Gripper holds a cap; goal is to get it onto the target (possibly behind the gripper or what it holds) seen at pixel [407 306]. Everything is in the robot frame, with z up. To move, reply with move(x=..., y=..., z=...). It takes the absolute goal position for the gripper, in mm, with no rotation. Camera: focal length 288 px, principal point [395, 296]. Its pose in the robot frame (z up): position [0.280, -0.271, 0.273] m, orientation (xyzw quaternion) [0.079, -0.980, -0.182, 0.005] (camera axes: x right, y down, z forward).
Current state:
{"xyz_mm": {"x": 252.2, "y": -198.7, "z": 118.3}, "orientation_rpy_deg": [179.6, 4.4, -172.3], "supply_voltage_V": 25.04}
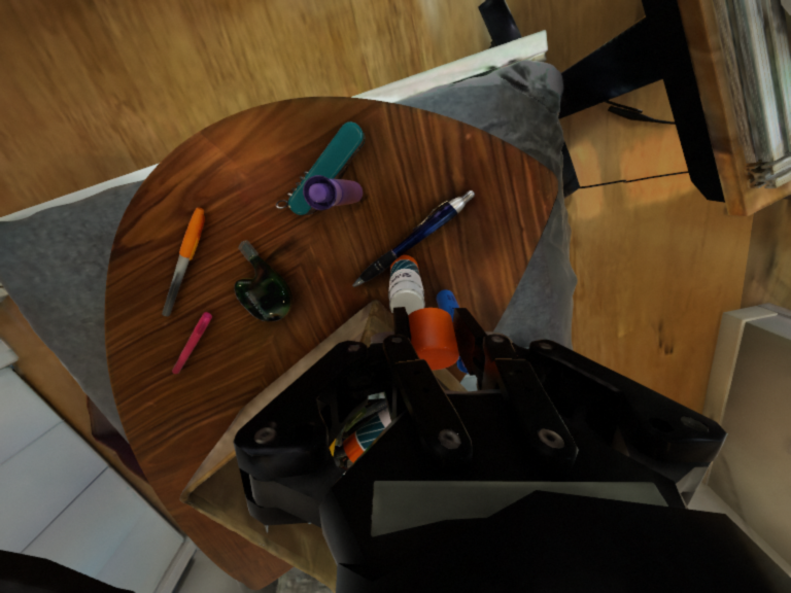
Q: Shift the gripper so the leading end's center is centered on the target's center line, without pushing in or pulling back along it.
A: move(x=263.1, y=-194.0, z=118.3)
